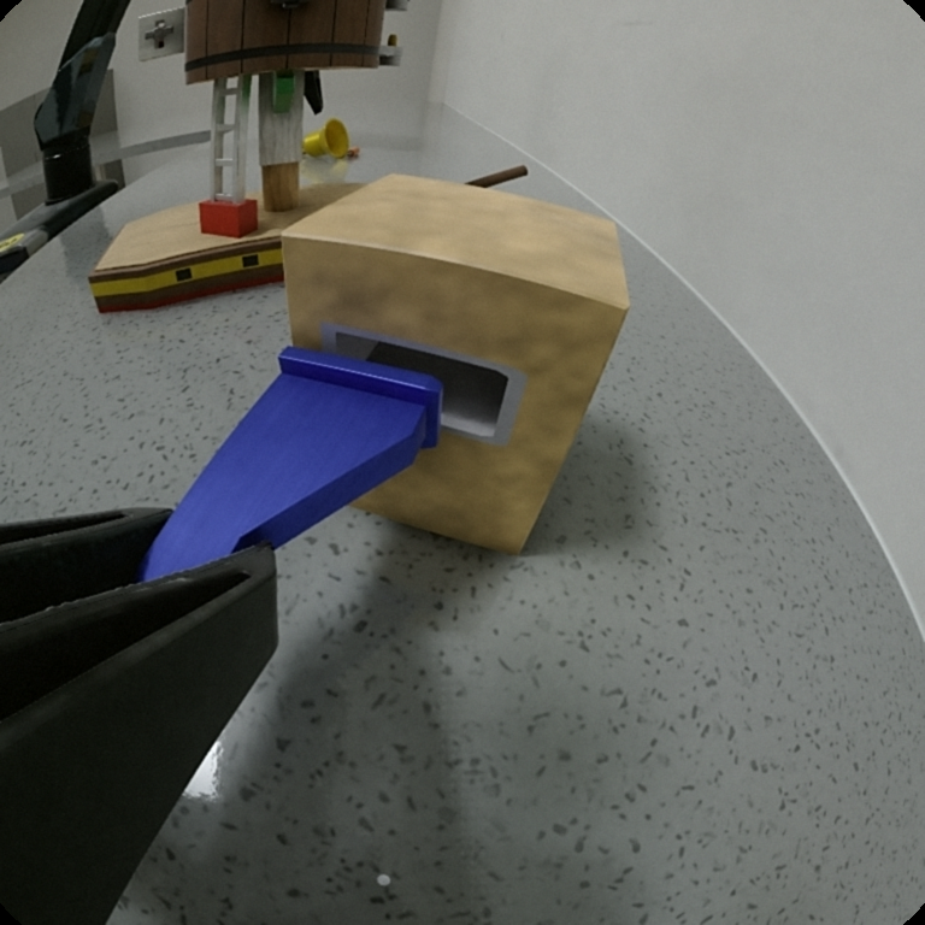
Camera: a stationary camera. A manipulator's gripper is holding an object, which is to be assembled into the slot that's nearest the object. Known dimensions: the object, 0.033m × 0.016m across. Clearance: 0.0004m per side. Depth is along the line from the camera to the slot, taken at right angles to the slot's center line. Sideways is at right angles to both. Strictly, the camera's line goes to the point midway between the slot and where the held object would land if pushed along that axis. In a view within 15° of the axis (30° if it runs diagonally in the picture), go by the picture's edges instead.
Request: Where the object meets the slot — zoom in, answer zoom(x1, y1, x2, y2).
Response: zoom(140, 200, 550, 610)
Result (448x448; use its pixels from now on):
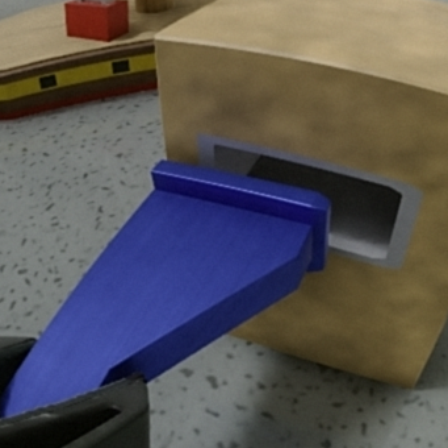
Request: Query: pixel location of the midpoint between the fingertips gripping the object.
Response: [77, 395]
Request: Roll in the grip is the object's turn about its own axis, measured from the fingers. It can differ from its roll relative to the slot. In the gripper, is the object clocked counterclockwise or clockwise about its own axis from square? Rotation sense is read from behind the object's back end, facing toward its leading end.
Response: clockwise
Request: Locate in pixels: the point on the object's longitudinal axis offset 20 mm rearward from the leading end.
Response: [193, 289]
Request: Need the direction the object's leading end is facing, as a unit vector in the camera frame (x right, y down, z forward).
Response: [0.26, -0.72, 0.64]
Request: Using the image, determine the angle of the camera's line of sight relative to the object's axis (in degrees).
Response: 48
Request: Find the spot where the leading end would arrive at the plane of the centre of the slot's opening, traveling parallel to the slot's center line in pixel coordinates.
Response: [249, 201]
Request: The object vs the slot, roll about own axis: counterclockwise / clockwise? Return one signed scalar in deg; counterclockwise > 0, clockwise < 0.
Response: 3
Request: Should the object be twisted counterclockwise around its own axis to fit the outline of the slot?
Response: no
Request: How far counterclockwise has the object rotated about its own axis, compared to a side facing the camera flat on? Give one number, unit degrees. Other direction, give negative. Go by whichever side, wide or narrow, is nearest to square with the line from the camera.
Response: 29
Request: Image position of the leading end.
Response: [244, 209]
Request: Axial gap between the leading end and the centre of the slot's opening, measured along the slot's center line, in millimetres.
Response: 2.3 mm
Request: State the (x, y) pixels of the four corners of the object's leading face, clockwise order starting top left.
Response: [161, 158], [333, 194], [328, 261], [174, 222]
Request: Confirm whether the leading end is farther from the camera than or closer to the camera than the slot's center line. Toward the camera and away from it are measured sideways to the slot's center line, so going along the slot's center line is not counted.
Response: farther
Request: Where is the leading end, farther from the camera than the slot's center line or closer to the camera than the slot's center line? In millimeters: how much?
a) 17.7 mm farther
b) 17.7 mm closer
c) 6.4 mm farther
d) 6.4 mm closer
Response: c
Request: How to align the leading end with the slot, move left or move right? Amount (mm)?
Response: 8.2 mm right
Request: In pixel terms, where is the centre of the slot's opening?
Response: [301, 203]
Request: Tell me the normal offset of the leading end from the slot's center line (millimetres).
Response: 10.4
